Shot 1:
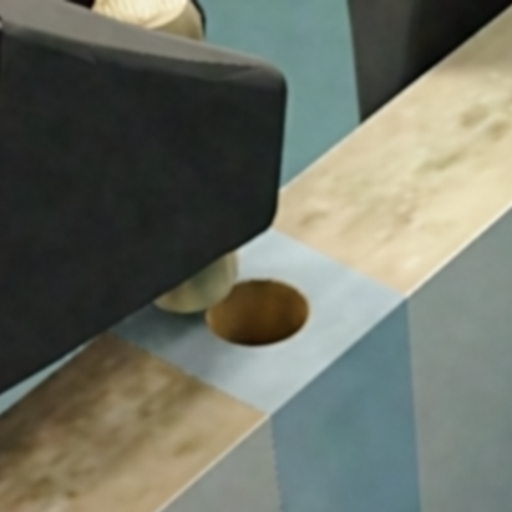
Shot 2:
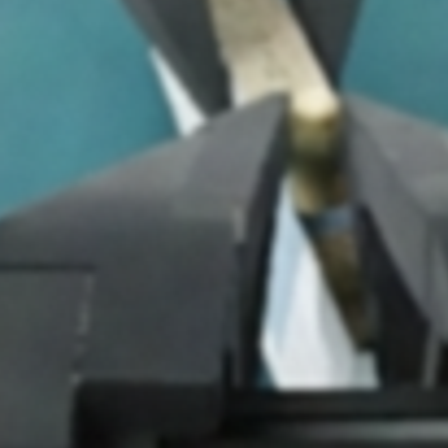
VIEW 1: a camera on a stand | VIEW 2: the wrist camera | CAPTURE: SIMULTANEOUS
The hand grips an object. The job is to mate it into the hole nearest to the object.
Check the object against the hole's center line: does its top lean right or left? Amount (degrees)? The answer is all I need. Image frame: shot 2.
4° left

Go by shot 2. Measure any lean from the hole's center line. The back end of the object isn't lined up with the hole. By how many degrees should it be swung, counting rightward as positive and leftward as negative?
+4°

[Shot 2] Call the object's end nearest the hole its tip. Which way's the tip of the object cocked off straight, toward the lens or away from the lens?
Away

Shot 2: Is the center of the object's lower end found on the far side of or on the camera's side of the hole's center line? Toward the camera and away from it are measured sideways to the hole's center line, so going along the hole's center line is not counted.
camera's side
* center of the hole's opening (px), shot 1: (258, 312)
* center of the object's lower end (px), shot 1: (190, 286)
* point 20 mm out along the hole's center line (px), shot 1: (238, 99)
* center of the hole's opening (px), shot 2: (331, 190)
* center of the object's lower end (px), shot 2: (311, 199)
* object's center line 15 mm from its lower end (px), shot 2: (313, 144)
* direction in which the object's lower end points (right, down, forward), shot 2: [0.04, 0.64, 0.77]
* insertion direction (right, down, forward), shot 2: [-0.04, 0.65, 0.76]
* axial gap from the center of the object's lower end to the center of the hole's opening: 2 mm
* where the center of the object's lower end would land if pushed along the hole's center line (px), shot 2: (310, 205)
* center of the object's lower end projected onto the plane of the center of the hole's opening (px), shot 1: (192, 302)

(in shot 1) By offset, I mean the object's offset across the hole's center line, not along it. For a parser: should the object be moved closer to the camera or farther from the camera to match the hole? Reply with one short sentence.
It should be moved closer to the camera.

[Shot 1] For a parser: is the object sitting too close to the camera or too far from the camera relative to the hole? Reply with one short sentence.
It is too far from the camera.
